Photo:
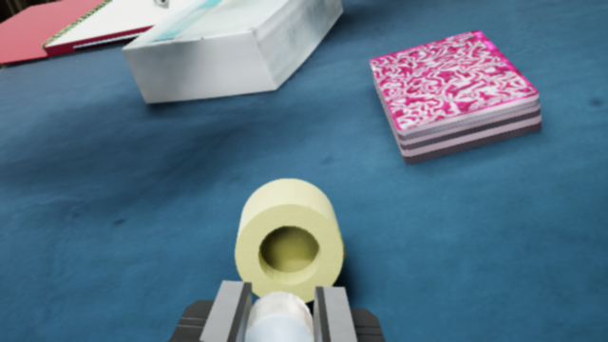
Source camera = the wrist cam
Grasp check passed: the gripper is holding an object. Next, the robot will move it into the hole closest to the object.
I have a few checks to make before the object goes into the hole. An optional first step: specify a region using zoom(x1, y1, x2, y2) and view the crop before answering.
zoom(200, 132, 410, 342)
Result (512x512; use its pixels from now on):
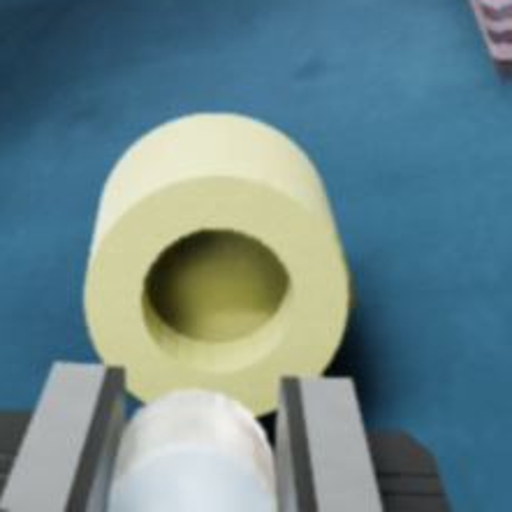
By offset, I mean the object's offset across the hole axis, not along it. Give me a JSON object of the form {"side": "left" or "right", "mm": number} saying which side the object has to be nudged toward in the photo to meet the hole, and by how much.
{"side": "right", "mm": 3.1}
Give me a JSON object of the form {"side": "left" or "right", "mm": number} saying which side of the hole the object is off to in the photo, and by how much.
{"side": "left", "mm": 3.1}
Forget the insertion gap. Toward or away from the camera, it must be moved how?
Toward the camera
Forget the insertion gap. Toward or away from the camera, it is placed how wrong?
Too far away from the camera
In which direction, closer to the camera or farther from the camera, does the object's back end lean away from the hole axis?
Closer
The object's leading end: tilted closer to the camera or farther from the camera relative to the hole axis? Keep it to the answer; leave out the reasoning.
Farther
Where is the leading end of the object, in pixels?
(192, 465)
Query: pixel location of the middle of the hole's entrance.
(217, 301)
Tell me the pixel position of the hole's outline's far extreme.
(218, 373)
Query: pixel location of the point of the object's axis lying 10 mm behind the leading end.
(191, 501)
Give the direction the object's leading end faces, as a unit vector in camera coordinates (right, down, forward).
[-0.02, -0.11, 0.99]
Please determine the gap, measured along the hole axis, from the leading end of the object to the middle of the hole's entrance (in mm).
42.2
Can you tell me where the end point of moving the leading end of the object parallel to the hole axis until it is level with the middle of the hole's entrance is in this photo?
(193, 312)
